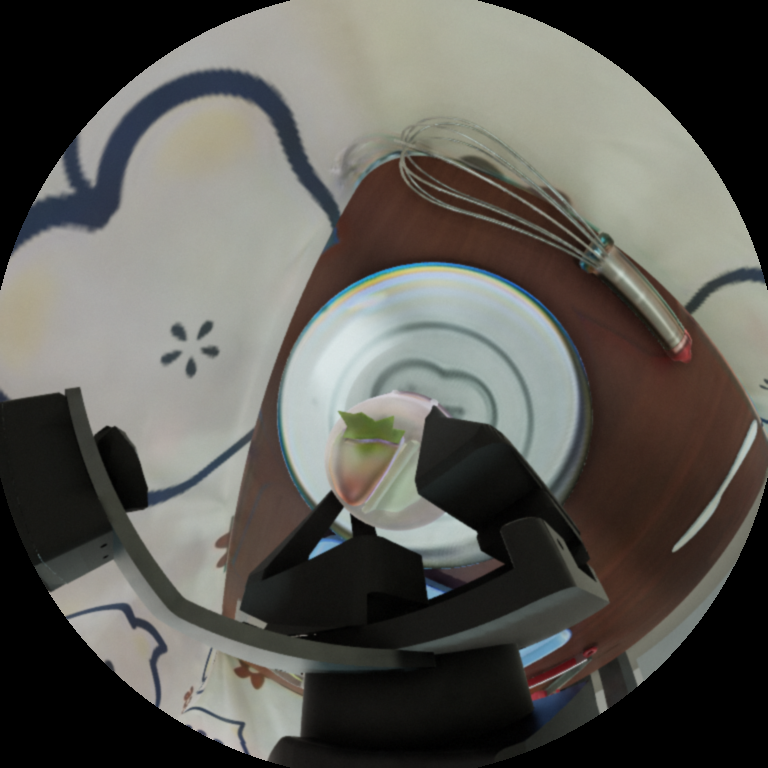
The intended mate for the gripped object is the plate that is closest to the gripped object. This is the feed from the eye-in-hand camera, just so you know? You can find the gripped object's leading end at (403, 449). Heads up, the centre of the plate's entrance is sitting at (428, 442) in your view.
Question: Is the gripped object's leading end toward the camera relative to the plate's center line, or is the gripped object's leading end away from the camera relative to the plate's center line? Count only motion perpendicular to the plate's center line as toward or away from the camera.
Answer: Away

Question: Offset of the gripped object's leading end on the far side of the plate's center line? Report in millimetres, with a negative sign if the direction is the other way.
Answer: 6.3

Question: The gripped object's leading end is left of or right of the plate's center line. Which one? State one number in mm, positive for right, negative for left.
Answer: -11.9

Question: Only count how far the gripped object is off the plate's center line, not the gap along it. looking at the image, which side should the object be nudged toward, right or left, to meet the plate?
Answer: right

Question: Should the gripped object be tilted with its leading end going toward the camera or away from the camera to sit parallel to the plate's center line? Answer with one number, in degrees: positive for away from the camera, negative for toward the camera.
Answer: -1

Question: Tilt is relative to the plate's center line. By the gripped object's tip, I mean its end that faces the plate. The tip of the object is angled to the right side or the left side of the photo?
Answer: It is angled to the right side.

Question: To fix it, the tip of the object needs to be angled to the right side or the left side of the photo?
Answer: It needs to be angled to the left side.
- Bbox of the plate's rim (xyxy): [280, 266, 589, 566]
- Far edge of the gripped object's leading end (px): (385, 497)
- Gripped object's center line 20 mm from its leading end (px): (394, 462)
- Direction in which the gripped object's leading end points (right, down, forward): [0.28, -0.09, 0.96]
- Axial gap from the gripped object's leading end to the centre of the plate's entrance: 7.1 mm
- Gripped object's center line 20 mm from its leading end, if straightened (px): (396, 464)
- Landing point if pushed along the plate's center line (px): (405, 445)
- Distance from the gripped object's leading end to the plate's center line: 13.4 mm
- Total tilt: 3°
